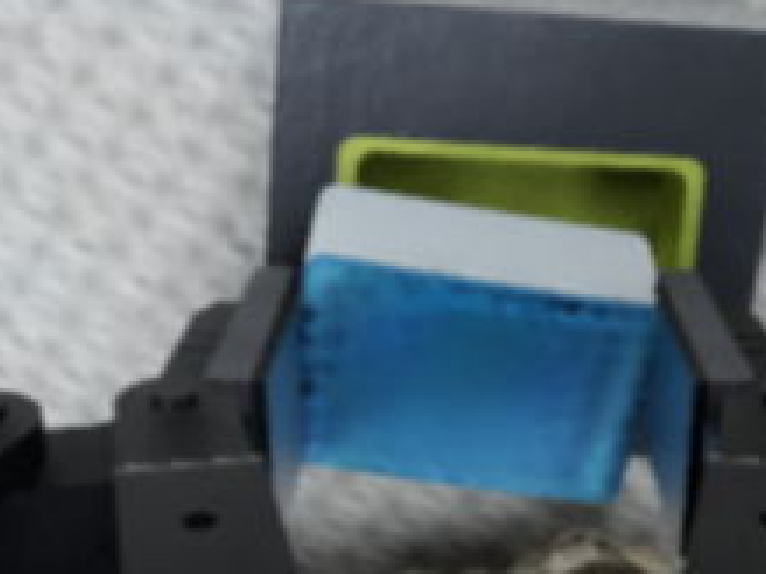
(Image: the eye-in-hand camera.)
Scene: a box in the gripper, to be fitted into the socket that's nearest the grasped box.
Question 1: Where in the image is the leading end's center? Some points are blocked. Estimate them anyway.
[470, 306]
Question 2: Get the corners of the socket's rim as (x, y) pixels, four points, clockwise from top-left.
[358, 149], [695, 169], [660, 389], [342, 379]
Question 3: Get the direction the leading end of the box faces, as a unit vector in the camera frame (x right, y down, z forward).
[-0.03, -0.35, 0.94]
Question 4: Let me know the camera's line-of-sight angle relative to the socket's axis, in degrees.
24
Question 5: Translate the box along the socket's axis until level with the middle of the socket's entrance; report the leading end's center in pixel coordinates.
[465, 284]
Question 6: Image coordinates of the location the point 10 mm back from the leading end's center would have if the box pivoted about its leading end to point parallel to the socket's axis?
[478, 337]
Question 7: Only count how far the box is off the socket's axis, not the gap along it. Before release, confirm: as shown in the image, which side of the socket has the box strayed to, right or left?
Left
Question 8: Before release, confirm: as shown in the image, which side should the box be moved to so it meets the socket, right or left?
Right
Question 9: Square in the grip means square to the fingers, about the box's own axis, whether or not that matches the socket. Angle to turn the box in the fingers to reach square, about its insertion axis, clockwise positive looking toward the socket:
-10°
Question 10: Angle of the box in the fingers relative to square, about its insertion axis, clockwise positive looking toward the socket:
+10°
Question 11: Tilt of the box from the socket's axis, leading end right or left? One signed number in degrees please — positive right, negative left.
+8
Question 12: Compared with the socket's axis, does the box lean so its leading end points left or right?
Right
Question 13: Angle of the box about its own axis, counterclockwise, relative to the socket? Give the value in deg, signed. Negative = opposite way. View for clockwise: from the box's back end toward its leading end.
-5
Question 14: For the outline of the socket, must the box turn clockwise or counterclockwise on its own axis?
Counterclockwise
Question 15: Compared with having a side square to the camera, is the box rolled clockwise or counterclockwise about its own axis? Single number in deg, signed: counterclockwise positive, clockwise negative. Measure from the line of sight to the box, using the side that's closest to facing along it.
-11
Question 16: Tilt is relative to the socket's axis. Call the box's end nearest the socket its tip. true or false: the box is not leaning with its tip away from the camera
true
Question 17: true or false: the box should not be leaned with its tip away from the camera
false
